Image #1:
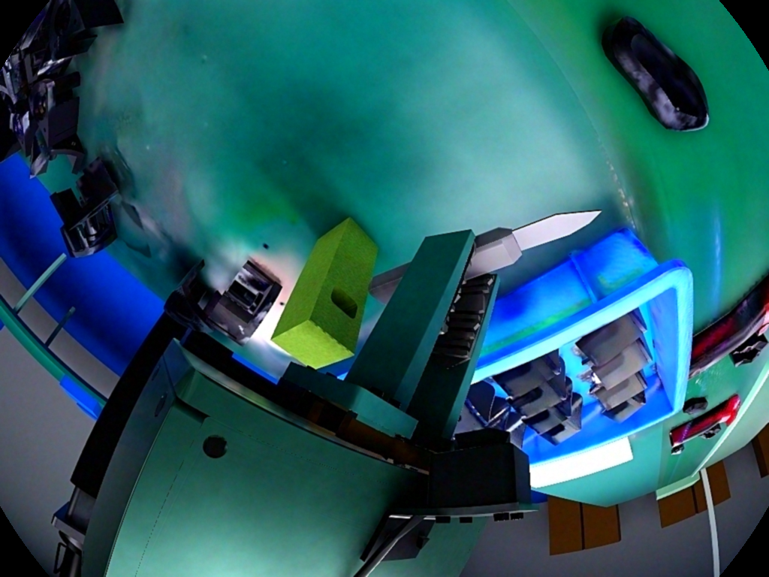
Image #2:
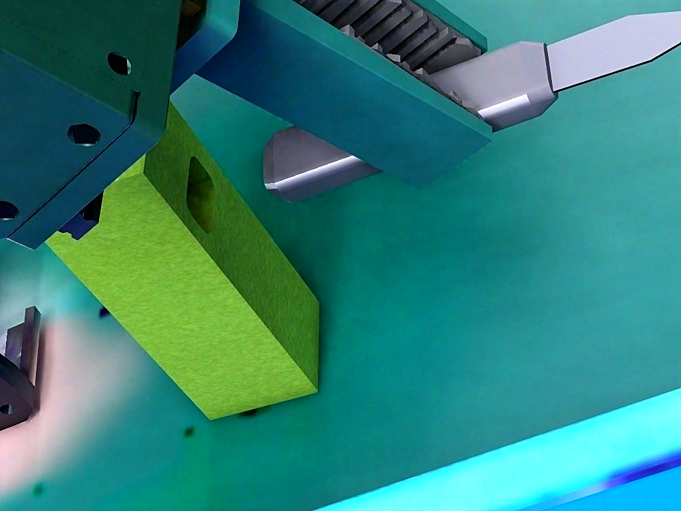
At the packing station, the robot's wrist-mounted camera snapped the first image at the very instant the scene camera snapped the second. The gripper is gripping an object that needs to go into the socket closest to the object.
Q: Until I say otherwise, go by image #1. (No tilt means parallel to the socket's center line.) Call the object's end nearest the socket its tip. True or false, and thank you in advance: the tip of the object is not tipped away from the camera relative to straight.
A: False
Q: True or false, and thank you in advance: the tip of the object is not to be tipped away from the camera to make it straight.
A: True
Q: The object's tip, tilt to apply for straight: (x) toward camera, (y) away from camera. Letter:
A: x
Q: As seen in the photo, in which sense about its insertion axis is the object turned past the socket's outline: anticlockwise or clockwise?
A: anticlockwise
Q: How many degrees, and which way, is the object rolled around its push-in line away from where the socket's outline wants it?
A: 10° counterclockwise.
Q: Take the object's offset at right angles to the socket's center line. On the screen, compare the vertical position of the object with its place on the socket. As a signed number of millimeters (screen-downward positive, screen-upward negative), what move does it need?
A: -3.6 mm
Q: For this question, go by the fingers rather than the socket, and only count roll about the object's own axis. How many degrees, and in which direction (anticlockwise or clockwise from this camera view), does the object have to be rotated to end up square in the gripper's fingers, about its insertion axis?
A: 7°, clockwise
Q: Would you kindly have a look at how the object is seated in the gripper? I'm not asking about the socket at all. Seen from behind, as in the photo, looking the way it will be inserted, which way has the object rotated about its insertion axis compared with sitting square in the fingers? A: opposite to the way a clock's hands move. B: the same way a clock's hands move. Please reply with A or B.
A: A
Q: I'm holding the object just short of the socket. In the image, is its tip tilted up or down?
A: Up
